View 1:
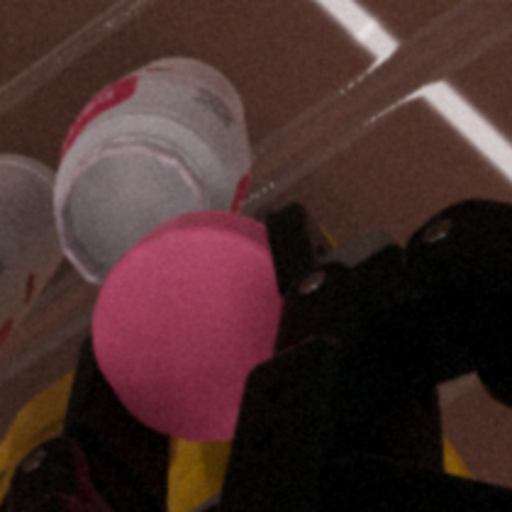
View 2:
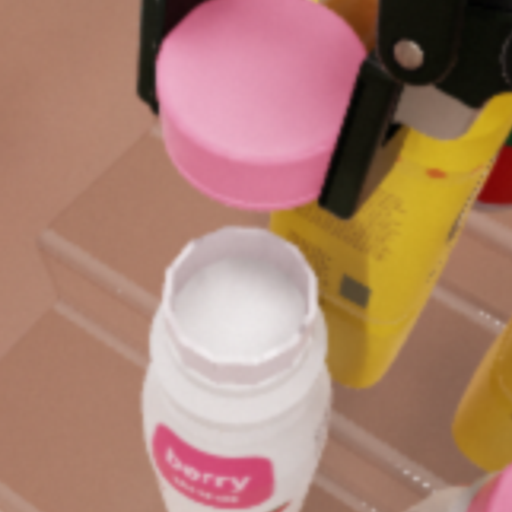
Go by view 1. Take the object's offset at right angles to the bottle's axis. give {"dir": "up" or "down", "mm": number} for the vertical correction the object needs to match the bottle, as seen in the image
{"dir": "up", "mm": 11.1}

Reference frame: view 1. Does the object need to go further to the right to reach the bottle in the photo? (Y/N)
N

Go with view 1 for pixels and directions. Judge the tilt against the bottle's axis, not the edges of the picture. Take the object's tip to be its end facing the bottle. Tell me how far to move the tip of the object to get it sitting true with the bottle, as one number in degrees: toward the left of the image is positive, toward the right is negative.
6°

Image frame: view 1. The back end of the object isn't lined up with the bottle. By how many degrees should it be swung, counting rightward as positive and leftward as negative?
+6°

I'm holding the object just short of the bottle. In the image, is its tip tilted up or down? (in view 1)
Down

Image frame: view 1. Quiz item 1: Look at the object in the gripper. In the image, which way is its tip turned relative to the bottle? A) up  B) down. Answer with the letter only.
B

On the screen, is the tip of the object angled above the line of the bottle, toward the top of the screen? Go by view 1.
No
